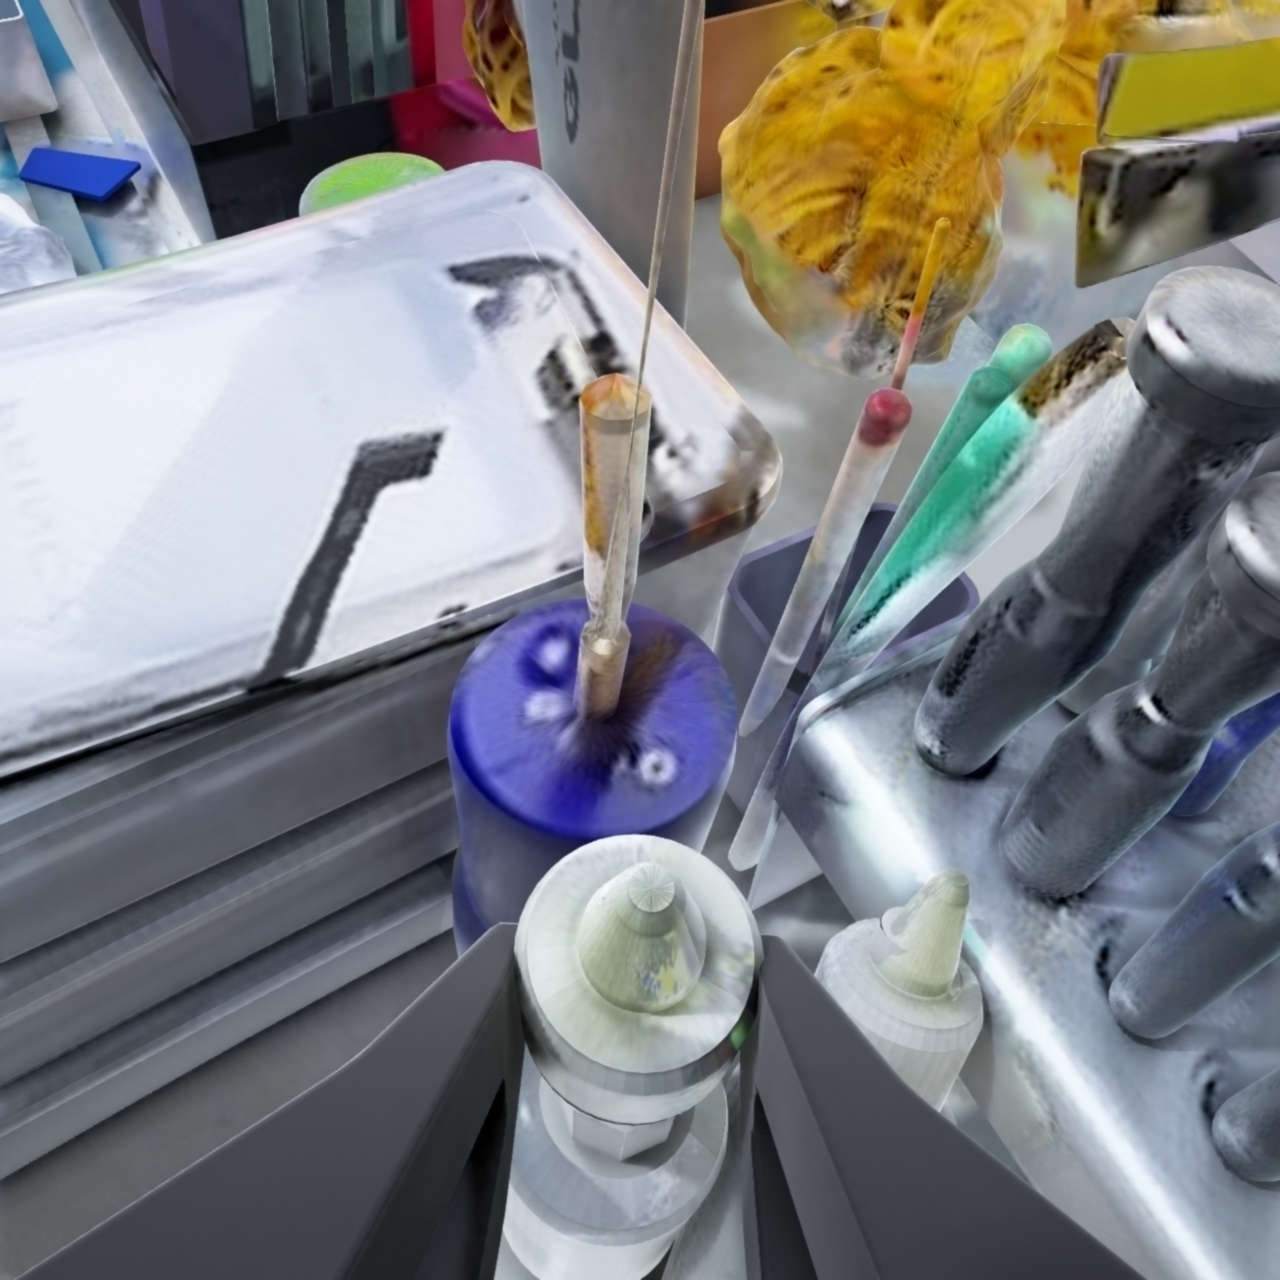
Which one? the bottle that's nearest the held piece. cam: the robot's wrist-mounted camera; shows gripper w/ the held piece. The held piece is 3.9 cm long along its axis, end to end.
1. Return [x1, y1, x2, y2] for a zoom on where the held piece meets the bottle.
[250, 610, 920, 1280]
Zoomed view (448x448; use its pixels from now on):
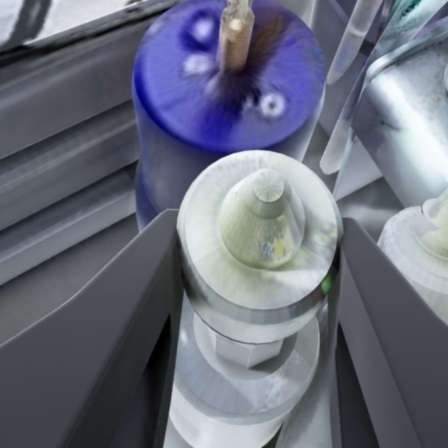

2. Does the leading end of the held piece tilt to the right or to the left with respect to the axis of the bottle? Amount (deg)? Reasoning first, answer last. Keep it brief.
Leading end at (253, 266)
30 mm back along its center line: (259, 206)
If it were straight, that would be at (265, 192)
The difference has a component of 6.4 px to the left
At about 8.26 px/mm, that's 6.4 / 8.26 = 0.8 mm
Its top leans asin(0.8 / 30) = 2° that way, so its leading end points to the right
=> right, 2°

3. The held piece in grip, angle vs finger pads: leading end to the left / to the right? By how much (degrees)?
left, 1°

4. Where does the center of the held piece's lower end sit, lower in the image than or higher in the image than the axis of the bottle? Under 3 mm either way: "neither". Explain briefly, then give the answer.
Leading end at (253, 266), bottle at (250, 299)
Gap along the axis ≈ 33.1 mm
Pushed straight on, it lands at (245, 318)
Its miss has a component of 19.9 px toward the bottom of the picture
Scale that way ≈ 5.45 px/mm
Offset = 19.9 / 5.45 = 3.7 mm
=> lower

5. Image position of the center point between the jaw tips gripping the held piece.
(258, 247)

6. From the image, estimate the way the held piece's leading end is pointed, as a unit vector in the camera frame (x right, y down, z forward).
[-0.03, 0.51, 0.86]

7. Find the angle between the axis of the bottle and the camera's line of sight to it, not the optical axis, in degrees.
15°
